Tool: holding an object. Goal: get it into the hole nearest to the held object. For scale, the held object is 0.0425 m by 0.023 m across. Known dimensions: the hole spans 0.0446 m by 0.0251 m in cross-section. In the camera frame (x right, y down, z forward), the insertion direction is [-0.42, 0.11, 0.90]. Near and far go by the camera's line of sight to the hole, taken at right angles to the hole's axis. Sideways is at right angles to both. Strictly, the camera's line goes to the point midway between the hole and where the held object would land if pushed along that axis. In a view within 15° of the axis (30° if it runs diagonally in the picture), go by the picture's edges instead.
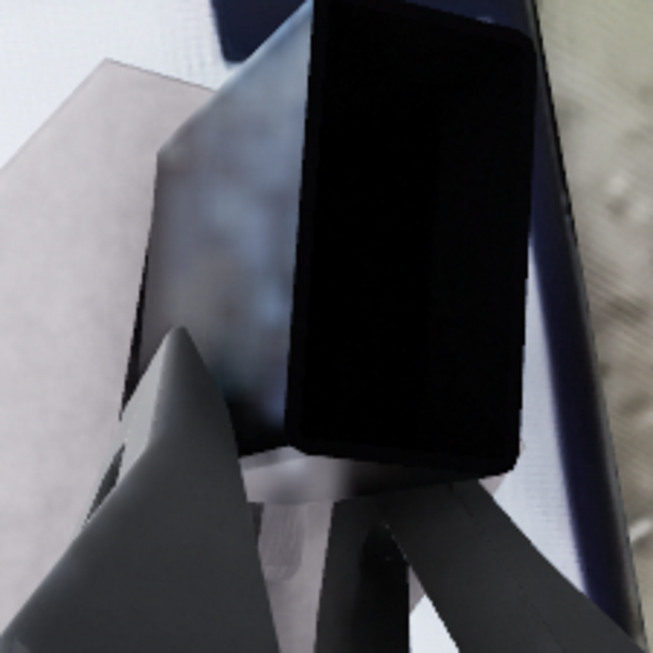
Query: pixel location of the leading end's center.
(234, 324)
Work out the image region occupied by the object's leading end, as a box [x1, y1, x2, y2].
[126, 138, 333, 508]
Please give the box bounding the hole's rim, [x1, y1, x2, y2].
[97, 186, 345, 584]
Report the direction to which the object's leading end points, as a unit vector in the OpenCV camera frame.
[-0.42, 0.12, 0.90]
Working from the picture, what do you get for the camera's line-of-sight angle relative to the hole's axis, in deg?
20
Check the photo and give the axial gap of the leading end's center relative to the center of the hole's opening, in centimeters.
0.2
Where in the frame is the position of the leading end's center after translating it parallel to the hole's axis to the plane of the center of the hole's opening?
(229, 326)
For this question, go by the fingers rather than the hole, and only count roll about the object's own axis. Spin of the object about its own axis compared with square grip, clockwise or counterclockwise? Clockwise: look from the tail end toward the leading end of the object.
counterclockwise
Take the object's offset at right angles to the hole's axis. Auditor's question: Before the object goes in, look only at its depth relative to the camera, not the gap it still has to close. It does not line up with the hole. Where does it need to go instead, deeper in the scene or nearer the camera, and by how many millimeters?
Nearer the camera, 3 mm
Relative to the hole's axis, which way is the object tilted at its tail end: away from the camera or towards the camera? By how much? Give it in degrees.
0°
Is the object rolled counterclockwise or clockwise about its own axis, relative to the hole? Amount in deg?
4° counterclockwise
